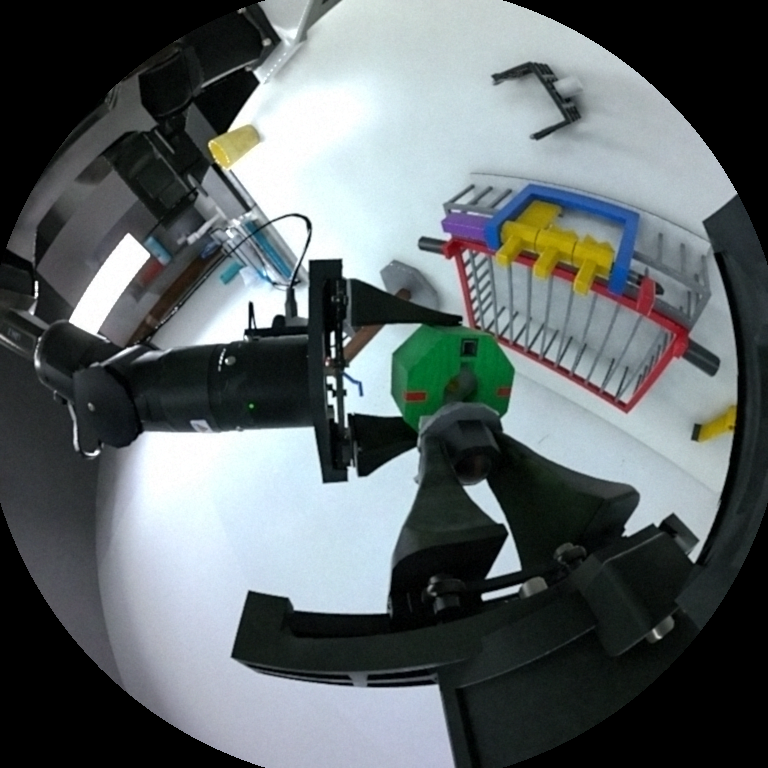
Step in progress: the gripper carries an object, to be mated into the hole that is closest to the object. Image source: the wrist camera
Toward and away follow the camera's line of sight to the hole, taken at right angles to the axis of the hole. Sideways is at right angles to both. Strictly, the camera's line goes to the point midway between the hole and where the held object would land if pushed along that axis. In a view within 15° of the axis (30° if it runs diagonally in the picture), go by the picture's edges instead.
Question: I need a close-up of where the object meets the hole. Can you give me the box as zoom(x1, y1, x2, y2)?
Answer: zoom(350, 310, 560, 520)
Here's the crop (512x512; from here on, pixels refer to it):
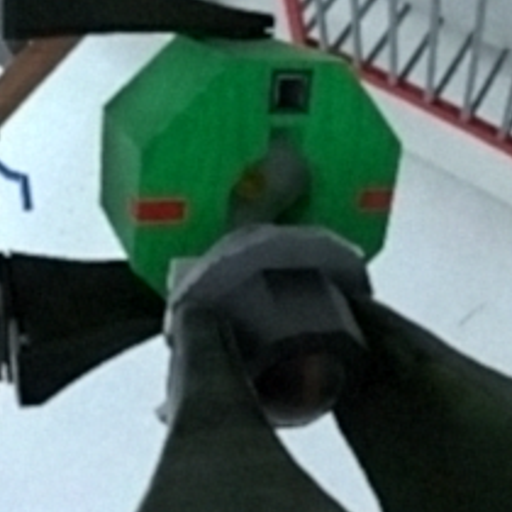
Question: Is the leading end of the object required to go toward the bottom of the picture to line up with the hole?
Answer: no
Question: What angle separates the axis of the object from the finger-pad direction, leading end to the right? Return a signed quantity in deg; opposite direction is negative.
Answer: 0
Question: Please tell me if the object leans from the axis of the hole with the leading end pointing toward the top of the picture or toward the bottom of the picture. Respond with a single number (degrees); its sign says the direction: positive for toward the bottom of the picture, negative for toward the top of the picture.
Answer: -14
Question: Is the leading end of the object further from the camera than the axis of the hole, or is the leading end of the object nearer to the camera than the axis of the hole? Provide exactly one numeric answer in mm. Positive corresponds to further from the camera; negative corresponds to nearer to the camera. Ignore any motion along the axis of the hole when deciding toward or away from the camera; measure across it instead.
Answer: -4.4
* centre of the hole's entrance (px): [277, 205]
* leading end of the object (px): [252, 265]
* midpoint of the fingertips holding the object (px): [272, 342]
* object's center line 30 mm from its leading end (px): [293, 377]
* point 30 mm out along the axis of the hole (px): [343, 262]
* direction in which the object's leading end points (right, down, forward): [-0.06, -0.54, 0.84]
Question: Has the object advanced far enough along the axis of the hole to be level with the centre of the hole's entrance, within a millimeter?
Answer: no
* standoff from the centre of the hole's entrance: 15.3 mm
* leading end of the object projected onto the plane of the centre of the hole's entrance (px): [225, 236]
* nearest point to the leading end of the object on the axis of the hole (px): [308, 232]
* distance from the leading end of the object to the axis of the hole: 13.7 mm
